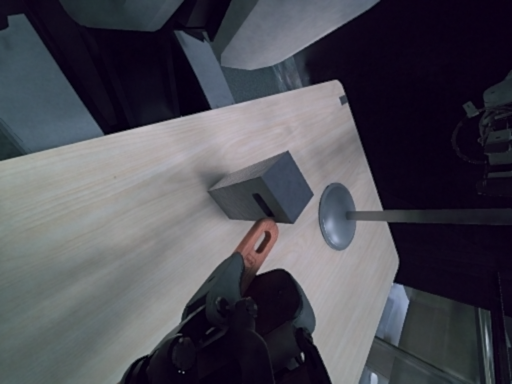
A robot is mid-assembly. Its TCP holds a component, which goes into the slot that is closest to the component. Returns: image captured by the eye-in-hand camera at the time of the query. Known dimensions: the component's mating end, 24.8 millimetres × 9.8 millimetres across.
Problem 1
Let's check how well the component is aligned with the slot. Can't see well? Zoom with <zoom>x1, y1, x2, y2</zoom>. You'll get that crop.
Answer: <zoom>210, 160, 320, 270</zoom>
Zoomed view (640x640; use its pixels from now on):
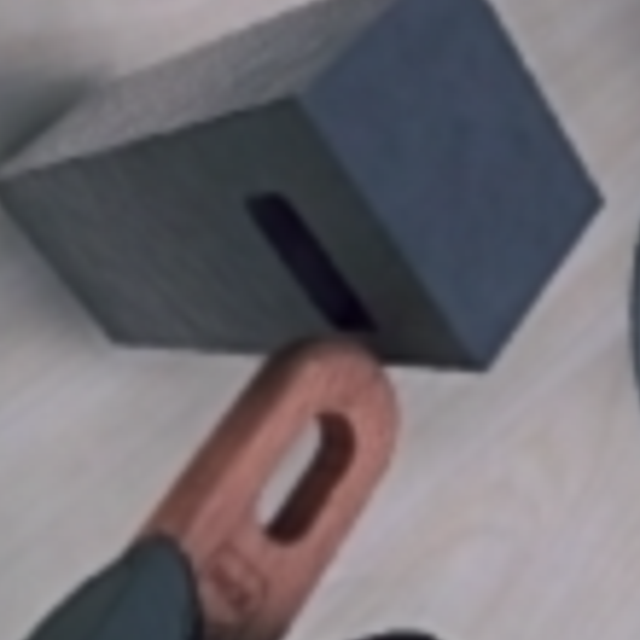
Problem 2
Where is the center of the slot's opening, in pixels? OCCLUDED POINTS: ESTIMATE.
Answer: [309, 265]
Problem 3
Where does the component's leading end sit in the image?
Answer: [364, 358]
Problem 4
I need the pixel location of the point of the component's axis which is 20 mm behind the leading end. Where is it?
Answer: [290, 465]
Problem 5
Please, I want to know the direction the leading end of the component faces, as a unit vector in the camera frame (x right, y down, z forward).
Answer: [0.57, -0.69, 0.46]
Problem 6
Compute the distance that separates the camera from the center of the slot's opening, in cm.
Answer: 15.0 cm
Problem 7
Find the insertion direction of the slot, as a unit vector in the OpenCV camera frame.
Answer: [0.61, -0.62, 0.50]
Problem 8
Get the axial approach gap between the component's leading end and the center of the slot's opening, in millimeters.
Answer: 2
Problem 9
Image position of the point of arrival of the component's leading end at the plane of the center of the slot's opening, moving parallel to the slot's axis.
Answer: [371, 349]
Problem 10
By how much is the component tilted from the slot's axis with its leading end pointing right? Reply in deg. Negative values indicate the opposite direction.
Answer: -4
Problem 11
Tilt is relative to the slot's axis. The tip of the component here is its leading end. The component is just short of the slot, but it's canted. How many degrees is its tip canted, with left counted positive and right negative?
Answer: +4°
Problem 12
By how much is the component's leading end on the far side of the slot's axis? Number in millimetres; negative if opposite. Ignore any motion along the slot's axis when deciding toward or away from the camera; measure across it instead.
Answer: 8
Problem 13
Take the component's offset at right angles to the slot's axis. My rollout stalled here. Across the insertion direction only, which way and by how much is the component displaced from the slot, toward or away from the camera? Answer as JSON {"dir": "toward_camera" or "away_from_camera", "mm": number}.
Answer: {"dir": "away_from_camera", "mm": 8}
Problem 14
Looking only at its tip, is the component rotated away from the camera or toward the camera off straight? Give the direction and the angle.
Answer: Toward the camera, 4°
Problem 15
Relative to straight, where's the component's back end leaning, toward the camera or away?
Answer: It's leaning away from the camera.
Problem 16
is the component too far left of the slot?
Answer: no
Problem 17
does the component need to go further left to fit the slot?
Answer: yes
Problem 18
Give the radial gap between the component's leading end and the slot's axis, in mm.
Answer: 17
